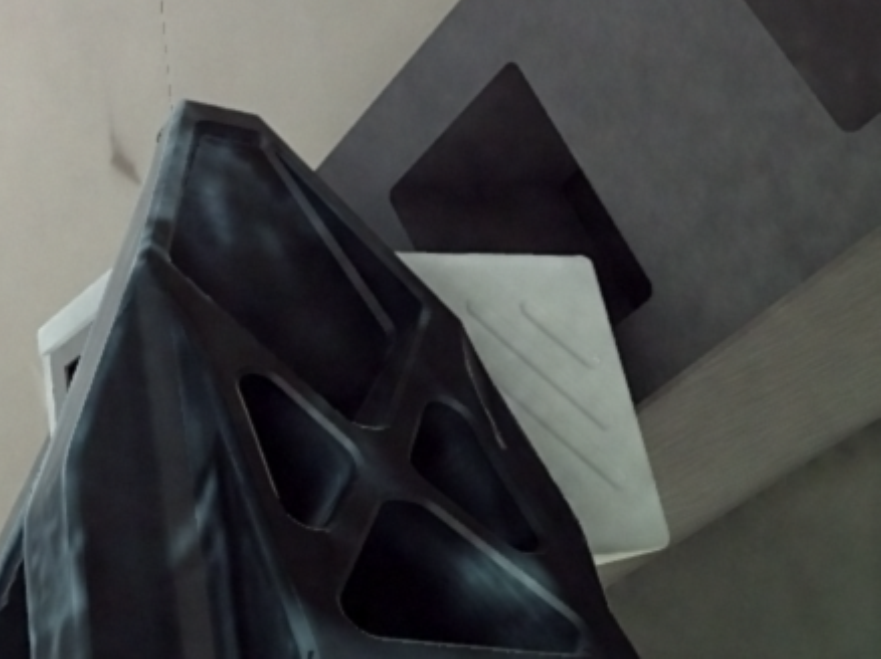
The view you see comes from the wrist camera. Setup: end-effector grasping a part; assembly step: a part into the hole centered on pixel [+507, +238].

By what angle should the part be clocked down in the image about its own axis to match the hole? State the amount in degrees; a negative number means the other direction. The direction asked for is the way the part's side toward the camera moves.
-13
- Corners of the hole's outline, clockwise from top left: [512, 56], [657, 292], [501, 418], [386, 194]
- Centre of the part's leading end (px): [553, 424]
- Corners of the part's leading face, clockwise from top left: [452, 325], [595, 252], [678, 546], [513, 586]
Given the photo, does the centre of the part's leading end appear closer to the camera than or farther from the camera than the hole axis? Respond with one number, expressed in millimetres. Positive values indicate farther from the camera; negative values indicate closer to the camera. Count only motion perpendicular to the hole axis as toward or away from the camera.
-5.3
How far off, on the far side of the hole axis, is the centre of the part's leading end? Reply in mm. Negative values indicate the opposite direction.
-5.3
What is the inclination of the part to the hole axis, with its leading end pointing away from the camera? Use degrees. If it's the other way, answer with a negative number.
-6
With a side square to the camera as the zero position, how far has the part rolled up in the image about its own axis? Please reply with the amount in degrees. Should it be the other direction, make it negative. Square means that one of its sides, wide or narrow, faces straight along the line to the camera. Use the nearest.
12
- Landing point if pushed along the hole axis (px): [593, 417]
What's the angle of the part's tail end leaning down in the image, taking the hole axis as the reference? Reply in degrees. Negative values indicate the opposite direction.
-5
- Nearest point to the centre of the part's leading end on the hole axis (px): [468, 240]
